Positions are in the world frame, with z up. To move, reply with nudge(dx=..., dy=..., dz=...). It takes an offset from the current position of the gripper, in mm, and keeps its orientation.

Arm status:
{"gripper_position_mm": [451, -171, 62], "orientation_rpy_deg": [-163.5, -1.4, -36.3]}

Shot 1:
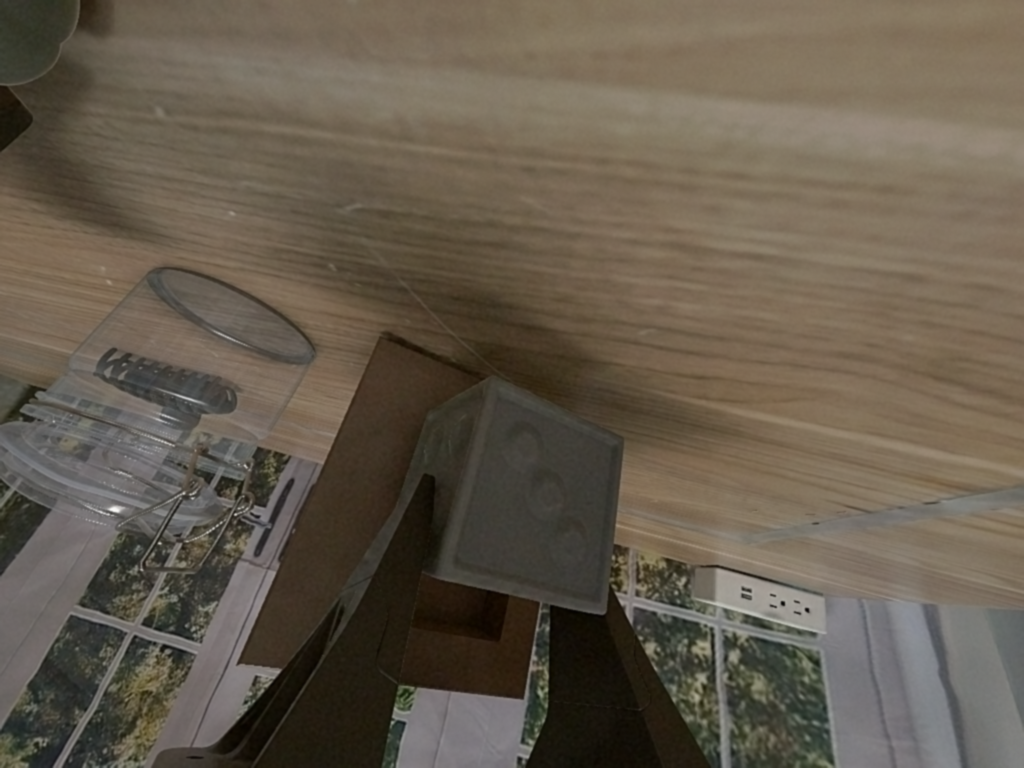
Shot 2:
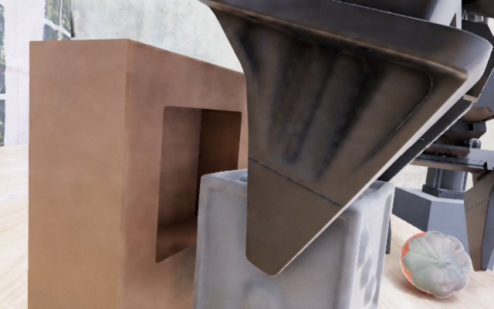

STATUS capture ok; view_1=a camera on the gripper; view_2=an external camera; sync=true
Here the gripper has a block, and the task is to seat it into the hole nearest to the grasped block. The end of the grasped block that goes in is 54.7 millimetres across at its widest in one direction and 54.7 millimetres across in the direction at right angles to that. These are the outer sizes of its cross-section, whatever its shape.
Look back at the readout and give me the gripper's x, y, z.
[451, -171, 62]
